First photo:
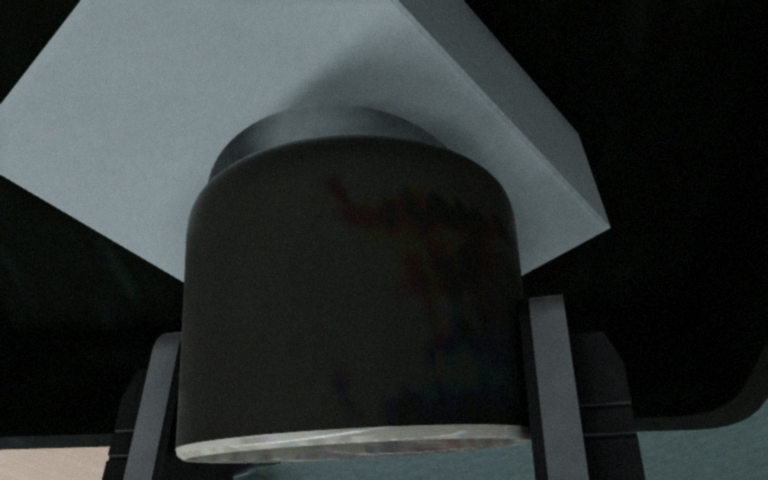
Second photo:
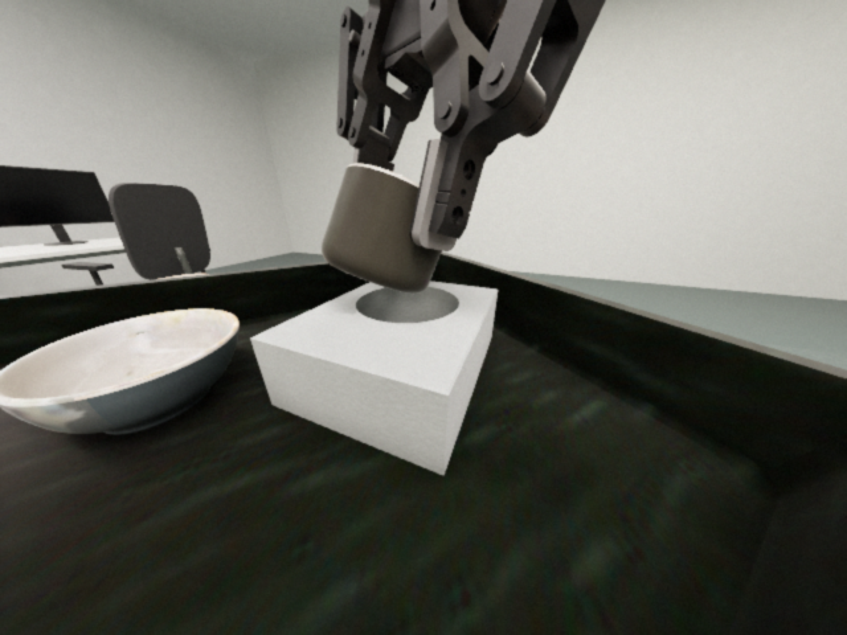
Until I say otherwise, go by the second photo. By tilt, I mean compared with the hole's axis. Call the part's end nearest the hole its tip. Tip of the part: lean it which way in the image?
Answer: Right
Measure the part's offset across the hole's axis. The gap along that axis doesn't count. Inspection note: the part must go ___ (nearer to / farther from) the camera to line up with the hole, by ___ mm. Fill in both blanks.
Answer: Farther from, 1.7 mm
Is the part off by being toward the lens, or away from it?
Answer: Toward the lens, 1.7 mm.
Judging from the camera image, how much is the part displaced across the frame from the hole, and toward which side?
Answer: 18.2 mm toward the left
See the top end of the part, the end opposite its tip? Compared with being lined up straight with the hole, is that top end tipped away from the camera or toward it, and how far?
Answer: Away from the camera, 11 degrees.
